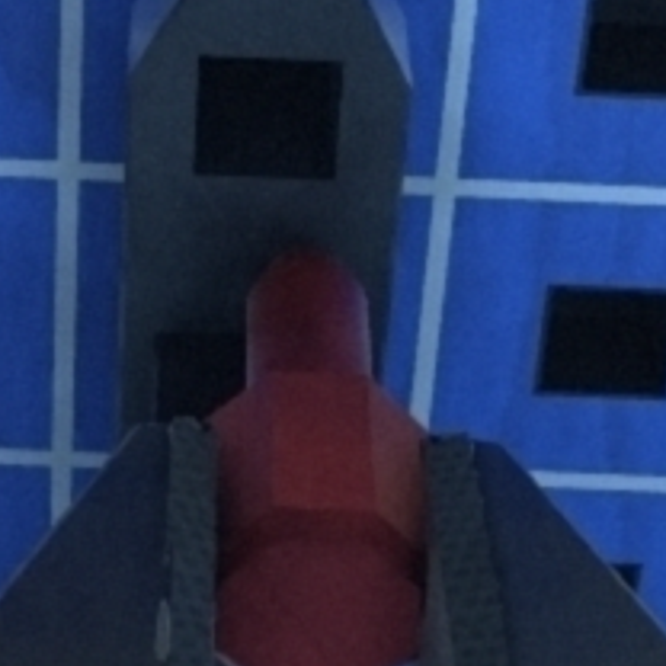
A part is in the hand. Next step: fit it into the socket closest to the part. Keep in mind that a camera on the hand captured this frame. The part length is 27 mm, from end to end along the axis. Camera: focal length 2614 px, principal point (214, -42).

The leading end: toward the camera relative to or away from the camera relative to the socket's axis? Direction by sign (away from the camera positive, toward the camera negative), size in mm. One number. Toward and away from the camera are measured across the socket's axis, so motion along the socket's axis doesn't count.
9
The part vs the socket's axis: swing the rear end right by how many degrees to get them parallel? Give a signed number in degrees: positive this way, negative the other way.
0
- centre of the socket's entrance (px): (267, 118)
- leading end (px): (305, 276)
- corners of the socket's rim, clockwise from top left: (198, 54), (345, 60), (335, 181), (192, 174)
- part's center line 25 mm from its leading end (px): (316, 589)
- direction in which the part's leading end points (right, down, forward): [0.01, -0.46, 0.89]
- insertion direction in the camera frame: [0.01, -0.51, 0.86]
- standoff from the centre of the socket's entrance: 2 mm
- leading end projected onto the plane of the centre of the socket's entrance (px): (305, 259)
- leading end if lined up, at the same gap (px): (267, 135)
